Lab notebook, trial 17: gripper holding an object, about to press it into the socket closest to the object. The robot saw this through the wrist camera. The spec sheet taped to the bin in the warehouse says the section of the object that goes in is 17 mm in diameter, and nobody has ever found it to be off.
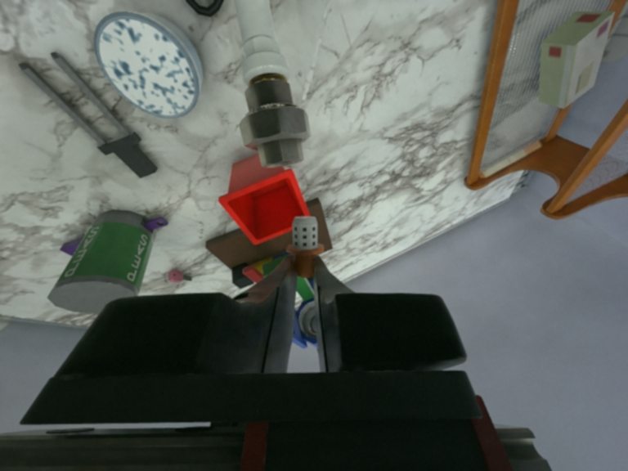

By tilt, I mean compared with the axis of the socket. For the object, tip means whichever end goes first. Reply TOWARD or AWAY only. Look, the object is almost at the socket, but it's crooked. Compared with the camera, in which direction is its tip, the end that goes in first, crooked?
AWAY
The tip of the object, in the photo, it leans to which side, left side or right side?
right
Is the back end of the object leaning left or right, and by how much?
Left, 10°
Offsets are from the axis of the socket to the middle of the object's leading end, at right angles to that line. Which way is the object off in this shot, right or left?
It's off to the right.
